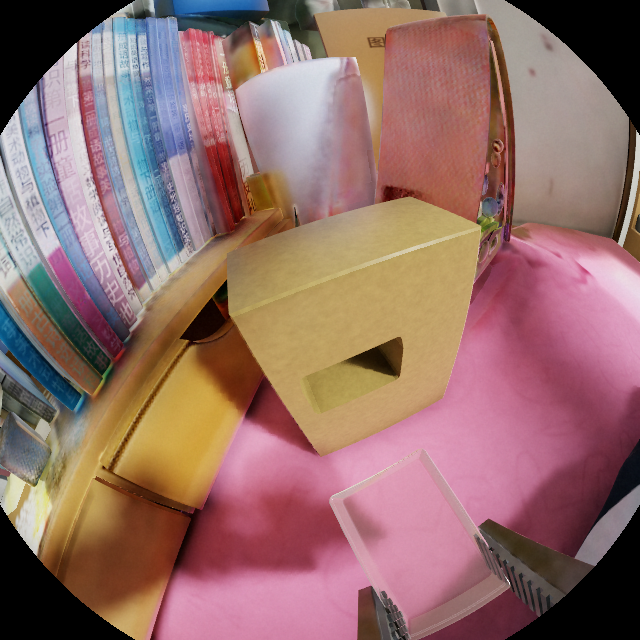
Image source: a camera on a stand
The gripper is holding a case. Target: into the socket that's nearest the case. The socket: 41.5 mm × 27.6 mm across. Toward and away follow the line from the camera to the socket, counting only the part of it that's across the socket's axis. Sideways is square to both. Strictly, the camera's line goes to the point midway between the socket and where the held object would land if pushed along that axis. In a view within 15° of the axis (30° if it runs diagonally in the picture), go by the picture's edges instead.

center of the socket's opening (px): (356, 379)
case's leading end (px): (377, 475)
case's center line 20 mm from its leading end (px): (403, 520)
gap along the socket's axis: 33.8 mm
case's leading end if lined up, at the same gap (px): (399, 454)
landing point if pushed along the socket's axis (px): (343, 405)
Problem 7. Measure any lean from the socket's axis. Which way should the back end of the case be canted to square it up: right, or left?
It should be canted left.
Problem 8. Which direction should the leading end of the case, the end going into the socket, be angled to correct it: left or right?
right
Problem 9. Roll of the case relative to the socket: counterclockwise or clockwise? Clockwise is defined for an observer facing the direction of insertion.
counterclockwise
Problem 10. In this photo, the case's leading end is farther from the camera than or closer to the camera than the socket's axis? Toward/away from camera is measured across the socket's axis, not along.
farther
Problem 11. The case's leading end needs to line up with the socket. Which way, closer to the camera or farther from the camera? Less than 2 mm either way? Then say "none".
closer
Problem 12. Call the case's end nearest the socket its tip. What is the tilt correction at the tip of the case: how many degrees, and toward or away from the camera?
4° away from the camera
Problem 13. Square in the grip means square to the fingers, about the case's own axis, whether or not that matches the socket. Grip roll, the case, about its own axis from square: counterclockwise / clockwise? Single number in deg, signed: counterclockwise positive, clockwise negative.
1
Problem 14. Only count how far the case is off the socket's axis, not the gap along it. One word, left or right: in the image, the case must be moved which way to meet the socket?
right
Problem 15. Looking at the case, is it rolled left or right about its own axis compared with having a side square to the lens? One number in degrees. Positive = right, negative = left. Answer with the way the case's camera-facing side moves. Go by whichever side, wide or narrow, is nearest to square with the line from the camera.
-1
